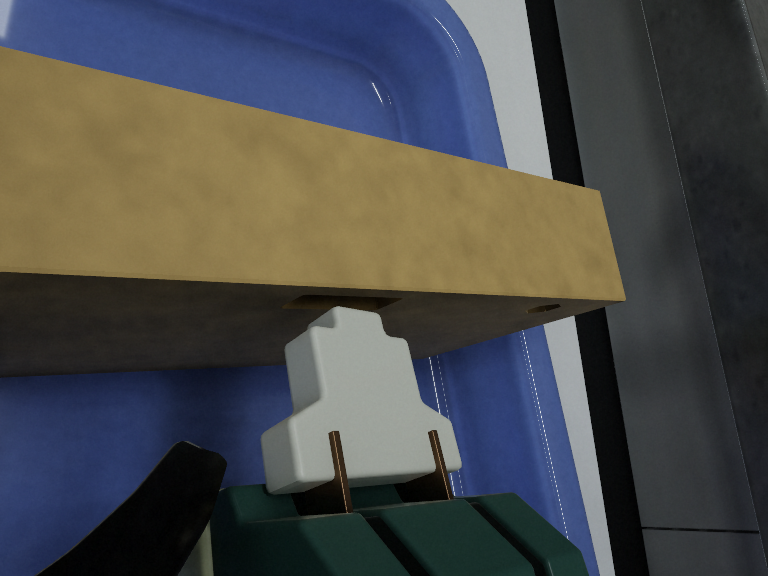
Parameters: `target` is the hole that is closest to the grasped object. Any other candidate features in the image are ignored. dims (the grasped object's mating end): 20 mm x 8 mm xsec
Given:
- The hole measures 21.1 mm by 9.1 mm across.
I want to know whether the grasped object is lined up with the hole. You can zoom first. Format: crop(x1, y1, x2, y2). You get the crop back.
crop(10, 106, 480, 576)
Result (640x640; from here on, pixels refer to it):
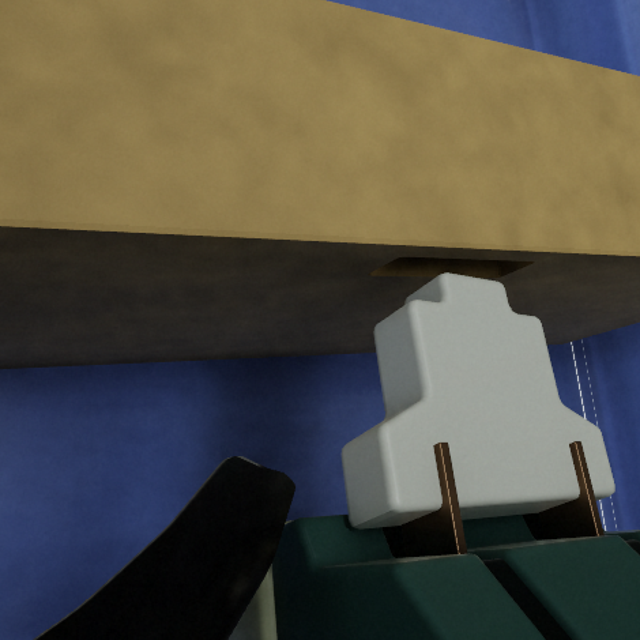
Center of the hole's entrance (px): (453, 268)
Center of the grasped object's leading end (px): (453, 289)
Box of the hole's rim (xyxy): [365, 256, 537, 278]
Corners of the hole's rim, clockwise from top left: (365, 275), (400, 256), (537, 261), (498, 278)
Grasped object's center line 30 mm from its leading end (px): (504, 550)
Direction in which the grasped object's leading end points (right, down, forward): [-0.20, -0.88, 0.43]
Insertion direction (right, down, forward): [-0.14, -0.96, 0.24]
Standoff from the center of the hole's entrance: 4.5 mm
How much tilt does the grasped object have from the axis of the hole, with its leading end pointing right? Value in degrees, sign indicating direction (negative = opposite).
-4
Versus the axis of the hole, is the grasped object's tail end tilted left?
No
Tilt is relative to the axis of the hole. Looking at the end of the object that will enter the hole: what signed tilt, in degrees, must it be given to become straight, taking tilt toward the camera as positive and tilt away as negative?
12°
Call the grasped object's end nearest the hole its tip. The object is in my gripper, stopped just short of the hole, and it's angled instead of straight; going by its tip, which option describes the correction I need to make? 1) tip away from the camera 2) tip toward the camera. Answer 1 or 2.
2
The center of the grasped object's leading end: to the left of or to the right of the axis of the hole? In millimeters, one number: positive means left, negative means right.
+0.3
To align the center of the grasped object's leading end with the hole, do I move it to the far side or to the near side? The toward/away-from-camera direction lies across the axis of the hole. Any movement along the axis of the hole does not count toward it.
Far side
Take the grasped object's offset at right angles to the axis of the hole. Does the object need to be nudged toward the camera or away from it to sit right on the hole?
Away from it
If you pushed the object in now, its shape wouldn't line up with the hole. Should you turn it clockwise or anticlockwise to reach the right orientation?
Turn it anticlockwise.
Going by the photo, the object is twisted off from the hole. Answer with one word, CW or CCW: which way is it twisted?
CW
